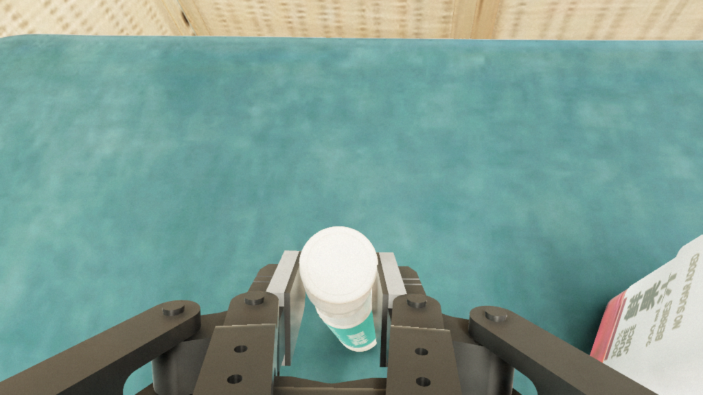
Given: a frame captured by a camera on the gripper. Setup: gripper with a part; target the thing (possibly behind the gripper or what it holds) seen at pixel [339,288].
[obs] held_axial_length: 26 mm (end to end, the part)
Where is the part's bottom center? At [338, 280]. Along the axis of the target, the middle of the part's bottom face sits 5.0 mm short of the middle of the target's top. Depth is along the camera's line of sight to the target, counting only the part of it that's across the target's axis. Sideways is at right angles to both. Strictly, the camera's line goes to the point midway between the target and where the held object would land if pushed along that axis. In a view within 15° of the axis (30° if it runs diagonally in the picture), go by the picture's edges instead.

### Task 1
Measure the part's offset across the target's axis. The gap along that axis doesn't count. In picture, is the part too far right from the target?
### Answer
Yes
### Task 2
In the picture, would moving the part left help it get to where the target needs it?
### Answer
Yes
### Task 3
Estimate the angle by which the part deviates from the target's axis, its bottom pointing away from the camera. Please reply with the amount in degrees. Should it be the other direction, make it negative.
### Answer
7.9
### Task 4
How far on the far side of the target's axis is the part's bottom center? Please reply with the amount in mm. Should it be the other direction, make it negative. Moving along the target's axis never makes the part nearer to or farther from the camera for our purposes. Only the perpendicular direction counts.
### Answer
1.6
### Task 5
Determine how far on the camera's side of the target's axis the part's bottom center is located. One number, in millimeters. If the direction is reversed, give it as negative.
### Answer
-1.6
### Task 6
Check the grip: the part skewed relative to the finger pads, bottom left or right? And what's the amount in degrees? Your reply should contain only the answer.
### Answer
1.0° left
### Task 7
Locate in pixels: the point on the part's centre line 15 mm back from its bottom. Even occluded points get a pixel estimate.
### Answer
[338, 271]
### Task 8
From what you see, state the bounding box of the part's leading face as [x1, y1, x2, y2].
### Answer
[304, 247, 372, 315]
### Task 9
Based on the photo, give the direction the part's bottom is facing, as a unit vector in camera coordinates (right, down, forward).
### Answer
[-0.03, 0.38, 0.93]
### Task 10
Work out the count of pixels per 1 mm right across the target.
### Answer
2.7
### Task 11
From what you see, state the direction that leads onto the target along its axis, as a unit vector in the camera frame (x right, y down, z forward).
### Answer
[0.11, 0.45, 0.89]
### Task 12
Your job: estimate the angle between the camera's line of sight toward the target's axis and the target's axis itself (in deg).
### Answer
17.1
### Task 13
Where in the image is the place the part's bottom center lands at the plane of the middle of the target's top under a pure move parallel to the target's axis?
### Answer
[340, 283]
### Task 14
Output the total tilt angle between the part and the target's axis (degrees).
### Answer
9.6
